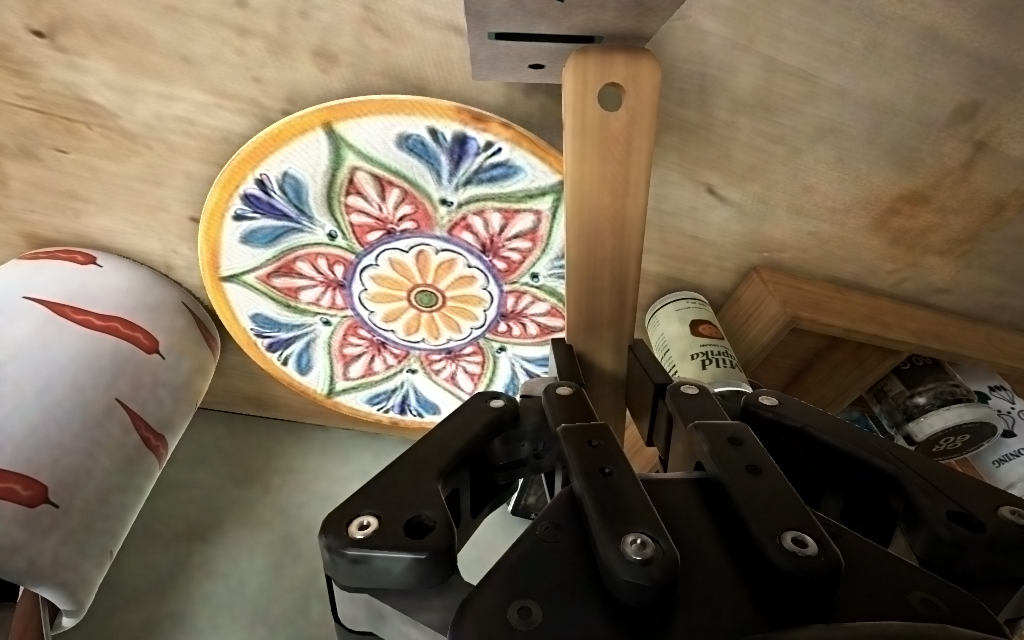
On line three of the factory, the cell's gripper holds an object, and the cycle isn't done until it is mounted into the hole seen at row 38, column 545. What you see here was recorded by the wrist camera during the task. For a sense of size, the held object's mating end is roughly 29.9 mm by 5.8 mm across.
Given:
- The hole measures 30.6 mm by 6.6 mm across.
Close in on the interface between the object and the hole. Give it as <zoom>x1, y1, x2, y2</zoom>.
<zoom>340, 0, 870, 530</zoom>
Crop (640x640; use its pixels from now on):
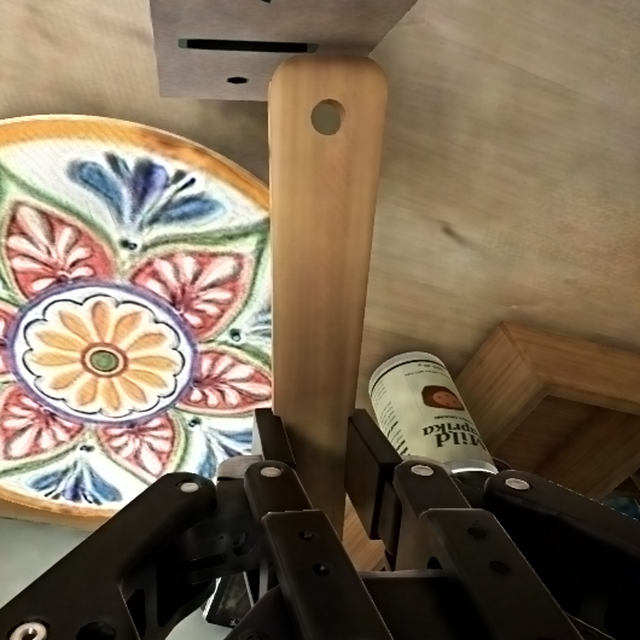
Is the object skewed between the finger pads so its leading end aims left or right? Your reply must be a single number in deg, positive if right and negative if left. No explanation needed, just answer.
1
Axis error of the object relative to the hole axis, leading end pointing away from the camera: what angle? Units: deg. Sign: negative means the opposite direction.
-3
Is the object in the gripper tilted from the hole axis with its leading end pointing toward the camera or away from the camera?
Toward
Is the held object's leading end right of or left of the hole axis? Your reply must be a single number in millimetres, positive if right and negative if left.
20.2
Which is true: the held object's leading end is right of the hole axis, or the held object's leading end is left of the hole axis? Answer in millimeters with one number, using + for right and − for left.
20.2
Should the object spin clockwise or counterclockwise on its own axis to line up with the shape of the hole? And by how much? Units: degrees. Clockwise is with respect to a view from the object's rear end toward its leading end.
1° clockwise
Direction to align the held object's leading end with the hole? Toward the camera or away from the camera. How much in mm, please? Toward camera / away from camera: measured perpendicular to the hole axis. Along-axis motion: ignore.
2.7 mm toward
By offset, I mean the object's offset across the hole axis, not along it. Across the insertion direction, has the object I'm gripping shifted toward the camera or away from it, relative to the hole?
It has shifted away from the camera.
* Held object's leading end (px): (329, 57)
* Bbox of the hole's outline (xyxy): [186, 39, 310, 52]
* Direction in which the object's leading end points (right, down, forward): [0.01, -0.97, -0.25]
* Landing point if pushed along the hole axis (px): (329, 48)
